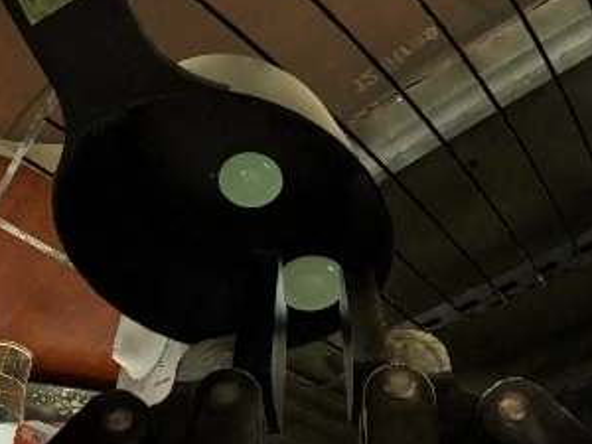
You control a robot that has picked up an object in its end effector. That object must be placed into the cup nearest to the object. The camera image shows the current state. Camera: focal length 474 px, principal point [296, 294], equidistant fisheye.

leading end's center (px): [310, 273]
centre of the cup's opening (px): [224, 257]
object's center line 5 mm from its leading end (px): [311, 289]
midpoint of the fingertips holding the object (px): [311, 284]
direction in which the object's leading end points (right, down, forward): [0.00, -0.79, 0.62]
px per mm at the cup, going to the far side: 2.7
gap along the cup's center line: 1.8 mm
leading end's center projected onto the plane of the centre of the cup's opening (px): [310, 268]
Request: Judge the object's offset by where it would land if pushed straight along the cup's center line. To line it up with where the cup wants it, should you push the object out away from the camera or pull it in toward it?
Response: Pull in
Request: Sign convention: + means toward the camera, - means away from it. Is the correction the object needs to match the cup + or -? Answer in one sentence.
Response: The correction is +.
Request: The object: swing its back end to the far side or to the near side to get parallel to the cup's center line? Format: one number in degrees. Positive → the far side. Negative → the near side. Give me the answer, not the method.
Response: +1
